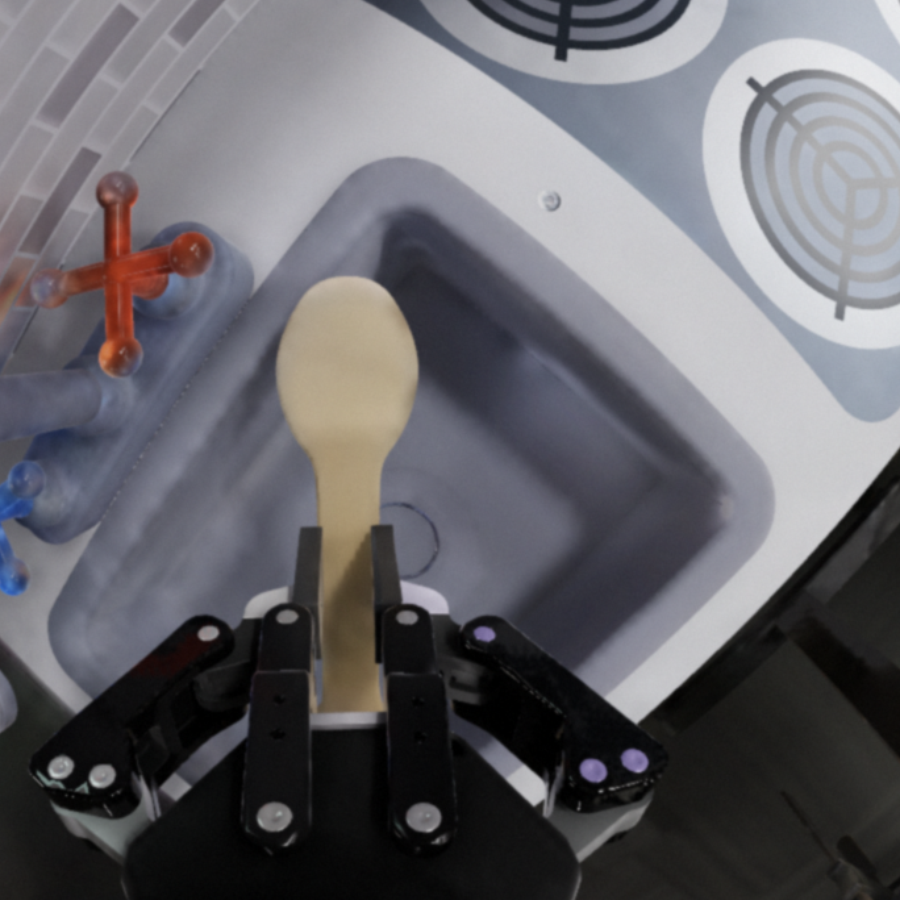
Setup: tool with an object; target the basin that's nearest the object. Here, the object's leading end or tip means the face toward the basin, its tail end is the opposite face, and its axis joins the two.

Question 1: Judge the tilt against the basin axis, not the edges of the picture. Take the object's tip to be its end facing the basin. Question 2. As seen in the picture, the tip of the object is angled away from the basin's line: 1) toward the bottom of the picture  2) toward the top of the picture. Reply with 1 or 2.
1
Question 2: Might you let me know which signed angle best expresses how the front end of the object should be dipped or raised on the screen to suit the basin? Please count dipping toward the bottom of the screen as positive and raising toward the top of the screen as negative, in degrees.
-8°
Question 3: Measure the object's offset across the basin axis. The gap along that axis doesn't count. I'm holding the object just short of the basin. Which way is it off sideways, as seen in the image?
Right.
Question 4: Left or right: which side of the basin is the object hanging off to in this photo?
right
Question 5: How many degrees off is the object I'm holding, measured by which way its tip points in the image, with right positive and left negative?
-12°
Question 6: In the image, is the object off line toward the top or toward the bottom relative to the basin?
Toward the top
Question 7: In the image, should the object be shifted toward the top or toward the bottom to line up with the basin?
Toward the bottom
